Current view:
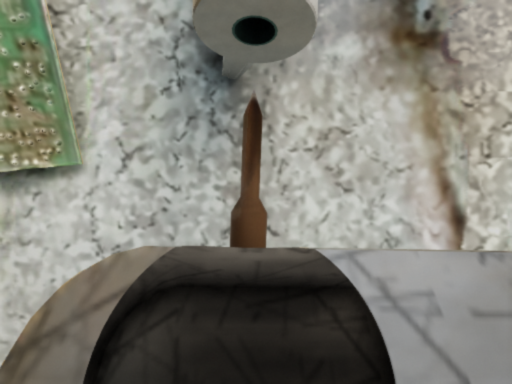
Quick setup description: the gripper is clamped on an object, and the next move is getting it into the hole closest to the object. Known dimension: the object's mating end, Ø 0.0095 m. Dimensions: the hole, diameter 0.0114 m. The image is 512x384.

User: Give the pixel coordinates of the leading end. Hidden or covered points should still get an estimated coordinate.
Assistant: [254, 88]
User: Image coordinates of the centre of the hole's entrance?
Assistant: [254, 31]
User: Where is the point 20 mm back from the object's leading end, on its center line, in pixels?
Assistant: [251, 166]
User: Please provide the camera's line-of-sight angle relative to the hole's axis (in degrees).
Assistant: 56.8
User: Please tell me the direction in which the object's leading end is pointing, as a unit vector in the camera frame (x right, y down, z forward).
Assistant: [0.04, -1.00, -0.03]
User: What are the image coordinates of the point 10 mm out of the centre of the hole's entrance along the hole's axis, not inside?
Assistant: [253, 67]
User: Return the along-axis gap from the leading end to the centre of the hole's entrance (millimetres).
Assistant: 18.5
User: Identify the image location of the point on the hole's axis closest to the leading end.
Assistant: [252, 97]
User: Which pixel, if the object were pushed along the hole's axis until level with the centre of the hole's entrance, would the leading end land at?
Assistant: [256, 16]
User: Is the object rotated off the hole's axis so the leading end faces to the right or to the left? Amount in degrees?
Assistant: 0.7° right
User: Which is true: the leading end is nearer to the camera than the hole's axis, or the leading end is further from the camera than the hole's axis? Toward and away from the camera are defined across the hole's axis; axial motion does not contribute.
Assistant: Nearer
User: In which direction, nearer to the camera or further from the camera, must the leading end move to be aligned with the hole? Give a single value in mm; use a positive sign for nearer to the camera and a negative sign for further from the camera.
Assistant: -6.0
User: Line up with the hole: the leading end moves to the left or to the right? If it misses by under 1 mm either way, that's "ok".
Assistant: ok
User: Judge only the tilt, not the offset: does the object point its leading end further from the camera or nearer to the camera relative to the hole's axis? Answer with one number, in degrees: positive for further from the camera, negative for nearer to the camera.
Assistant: -1.9
